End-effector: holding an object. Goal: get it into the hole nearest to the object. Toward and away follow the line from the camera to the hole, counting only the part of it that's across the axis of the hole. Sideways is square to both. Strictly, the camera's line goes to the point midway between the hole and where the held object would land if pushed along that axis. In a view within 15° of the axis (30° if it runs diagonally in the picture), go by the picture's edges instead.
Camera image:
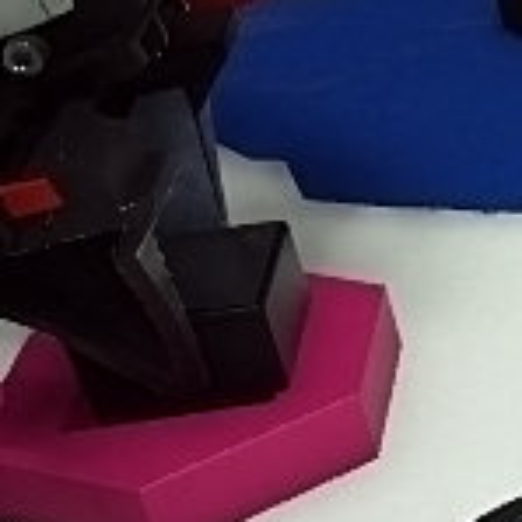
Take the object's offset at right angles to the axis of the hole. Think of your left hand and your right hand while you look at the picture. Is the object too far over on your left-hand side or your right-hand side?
It's too far over on the right-hand side.
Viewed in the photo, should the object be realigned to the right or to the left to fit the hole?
Left
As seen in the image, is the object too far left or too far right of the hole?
Too far right
